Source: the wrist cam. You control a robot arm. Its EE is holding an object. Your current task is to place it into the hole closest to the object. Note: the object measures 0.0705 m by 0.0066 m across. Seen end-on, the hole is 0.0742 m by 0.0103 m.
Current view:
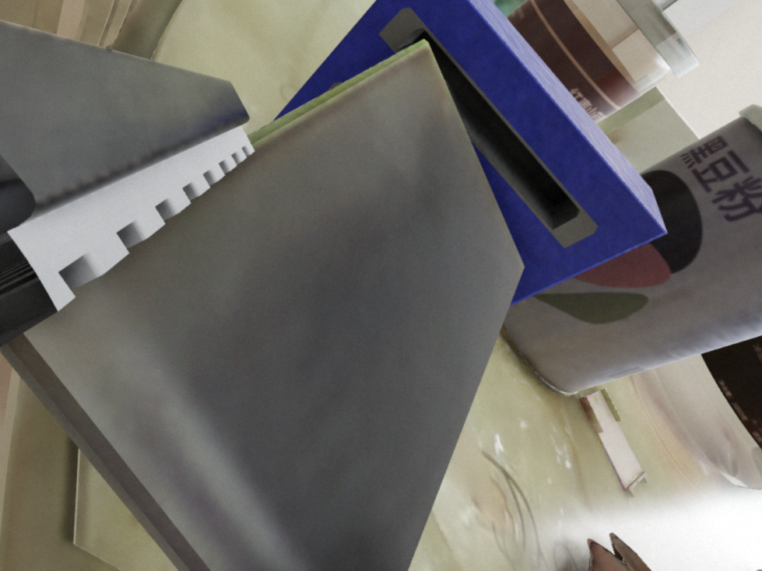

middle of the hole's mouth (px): (488, 130)
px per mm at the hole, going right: 3.4
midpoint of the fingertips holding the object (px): (315, 391)
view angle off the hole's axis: 18.4°
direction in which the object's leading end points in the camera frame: [0.51, -0.47, 0.72]
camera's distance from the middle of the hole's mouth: 14.5 cm

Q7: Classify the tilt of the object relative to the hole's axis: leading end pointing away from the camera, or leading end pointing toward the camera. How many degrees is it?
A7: toward, 7.1°

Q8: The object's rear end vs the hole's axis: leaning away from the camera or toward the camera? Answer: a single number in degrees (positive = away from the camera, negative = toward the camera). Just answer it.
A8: +7.1

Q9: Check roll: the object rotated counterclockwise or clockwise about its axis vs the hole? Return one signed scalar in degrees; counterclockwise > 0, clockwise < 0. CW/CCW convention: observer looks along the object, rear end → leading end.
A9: -18.1
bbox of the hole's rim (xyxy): [396, 24, 582, 230]
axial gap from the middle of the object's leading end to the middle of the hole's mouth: 18.6 mm

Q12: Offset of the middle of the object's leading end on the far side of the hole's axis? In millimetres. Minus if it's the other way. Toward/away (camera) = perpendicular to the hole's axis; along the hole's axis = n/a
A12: +4.3
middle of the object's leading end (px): (470, 163)
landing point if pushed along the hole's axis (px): (481, 142)
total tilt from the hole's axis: 8.3°
